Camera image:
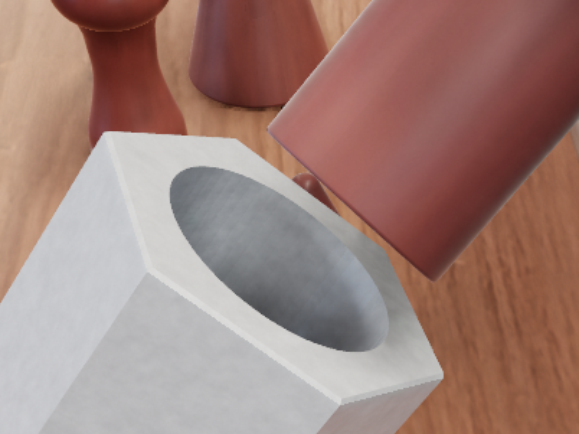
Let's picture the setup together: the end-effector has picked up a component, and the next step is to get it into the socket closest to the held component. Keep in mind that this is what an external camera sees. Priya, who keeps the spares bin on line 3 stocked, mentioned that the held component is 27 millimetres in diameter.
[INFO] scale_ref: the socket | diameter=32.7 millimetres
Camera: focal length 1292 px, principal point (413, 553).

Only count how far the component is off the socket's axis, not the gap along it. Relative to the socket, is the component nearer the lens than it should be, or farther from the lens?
Nearer
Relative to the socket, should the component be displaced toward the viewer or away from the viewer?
Away from the viewer
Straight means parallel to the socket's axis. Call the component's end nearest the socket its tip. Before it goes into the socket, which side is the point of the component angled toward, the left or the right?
It's angled toward the left.
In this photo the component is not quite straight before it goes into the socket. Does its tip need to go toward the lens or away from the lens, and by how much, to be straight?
Away from the lens, 21°
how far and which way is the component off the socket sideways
3.0 mm right
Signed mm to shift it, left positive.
3.0 mm
